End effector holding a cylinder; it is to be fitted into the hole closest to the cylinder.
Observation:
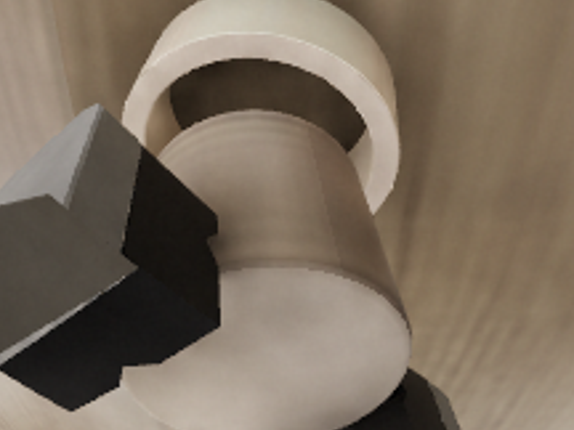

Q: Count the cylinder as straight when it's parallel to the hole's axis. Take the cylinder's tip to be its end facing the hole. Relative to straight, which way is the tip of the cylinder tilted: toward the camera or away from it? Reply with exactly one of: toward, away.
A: away
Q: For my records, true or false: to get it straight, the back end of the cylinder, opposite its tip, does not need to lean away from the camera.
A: False
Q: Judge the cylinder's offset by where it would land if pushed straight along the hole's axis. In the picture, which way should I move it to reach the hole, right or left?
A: left
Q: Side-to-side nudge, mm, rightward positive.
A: -1 mm
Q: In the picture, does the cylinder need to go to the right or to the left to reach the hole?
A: It needs to go to the left.
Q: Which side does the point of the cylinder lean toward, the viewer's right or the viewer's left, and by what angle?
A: The viewer's left, 9°
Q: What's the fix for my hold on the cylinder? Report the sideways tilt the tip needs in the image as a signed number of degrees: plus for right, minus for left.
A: 9°
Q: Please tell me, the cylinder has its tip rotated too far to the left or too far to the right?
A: Too far to the left.
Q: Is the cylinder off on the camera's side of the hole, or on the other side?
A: the other side
